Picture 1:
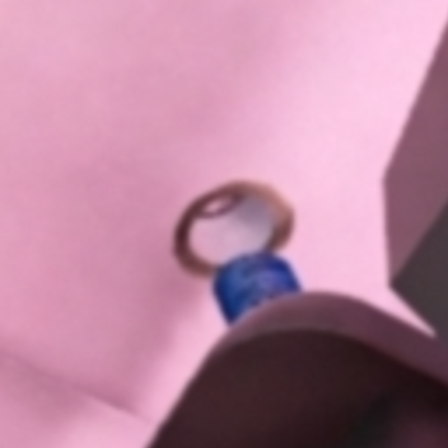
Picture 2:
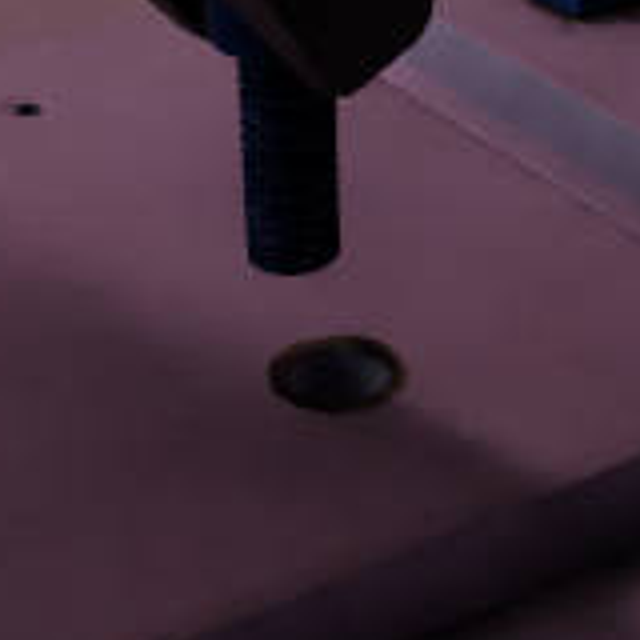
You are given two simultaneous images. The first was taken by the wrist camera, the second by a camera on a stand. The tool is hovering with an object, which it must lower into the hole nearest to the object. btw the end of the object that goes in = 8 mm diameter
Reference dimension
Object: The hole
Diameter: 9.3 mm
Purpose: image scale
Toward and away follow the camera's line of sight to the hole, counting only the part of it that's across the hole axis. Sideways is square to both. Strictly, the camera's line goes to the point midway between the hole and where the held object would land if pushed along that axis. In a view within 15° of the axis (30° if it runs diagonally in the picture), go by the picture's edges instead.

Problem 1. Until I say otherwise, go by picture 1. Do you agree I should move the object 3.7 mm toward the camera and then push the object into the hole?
Not yet. That move goes the wrong way. Move the object 3.7 mm away from the camera. Then guide it straight in.

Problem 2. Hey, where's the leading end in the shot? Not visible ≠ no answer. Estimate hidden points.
[252, 281]

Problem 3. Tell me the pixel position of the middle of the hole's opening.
[233, 231]

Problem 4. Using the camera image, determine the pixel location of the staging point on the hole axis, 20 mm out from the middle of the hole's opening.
[290, 352]

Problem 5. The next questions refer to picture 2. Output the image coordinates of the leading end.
[293, 252]

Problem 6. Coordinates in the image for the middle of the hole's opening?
[338, 373]

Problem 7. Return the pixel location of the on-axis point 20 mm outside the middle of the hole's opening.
[334, 170]

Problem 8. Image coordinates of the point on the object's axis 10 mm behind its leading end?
[289, 147]

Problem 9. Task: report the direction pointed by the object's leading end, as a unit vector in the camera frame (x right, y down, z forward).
[0.00, 0.88, 0.47]

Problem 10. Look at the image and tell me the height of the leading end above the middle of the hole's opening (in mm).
12.5

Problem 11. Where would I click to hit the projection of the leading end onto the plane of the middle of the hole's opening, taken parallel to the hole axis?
[297, 377]

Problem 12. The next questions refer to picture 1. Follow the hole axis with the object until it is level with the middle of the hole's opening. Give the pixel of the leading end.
[218, 208]

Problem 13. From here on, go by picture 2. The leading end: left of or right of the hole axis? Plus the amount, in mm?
3.7 mm left

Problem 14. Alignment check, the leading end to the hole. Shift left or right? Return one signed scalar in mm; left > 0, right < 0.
-3.7
